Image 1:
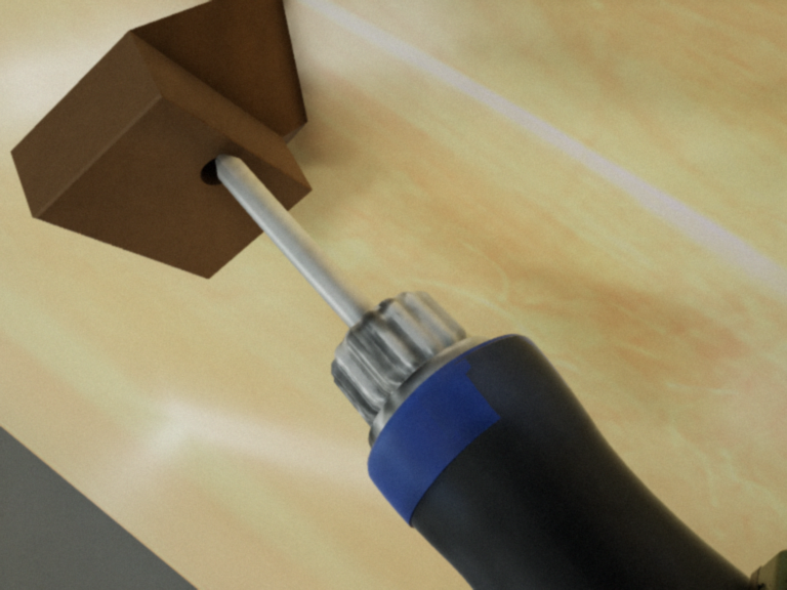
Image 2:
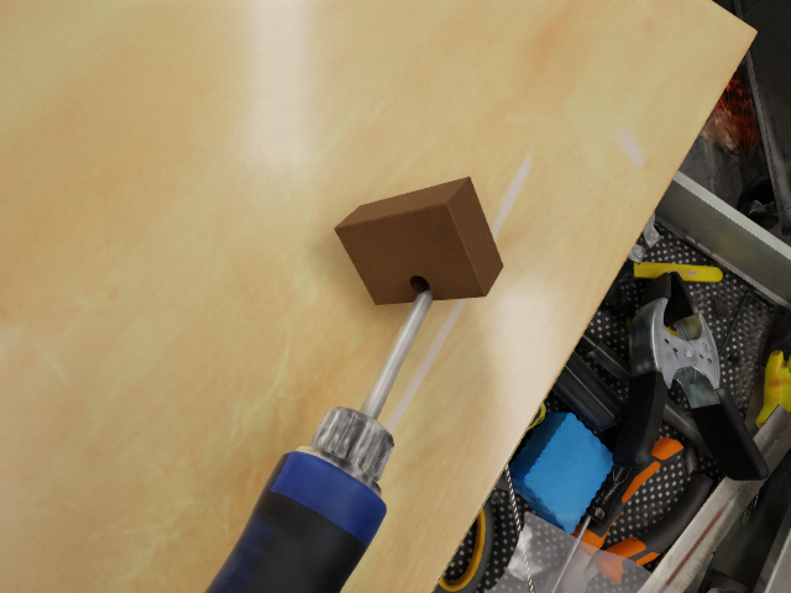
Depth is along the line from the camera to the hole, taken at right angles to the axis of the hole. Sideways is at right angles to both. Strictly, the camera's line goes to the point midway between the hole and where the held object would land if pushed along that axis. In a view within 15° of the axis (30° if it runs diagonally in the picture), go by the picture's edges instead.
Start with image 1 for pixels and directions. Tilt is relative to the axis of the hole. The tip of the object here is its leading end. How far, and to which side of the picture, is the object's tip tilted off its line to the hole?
9° to the left

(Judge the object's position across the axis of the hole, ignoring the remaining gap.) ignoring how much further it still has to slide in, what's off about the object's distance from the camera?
it's too close

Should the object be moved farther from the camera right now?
Yes

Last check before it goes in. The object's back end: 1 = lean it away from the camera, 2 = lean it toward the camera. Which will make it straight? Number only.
1

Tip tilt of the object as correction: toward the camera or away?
As correction, the tip should be tilted 2° toward the camera.

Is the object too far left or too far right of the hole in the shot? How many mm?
Right, 1.7 mm

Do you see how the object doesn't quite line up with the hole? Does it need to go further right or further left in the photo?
It needs to go further left.

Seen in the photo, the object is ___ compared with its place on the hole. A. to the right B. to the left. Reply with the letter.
A
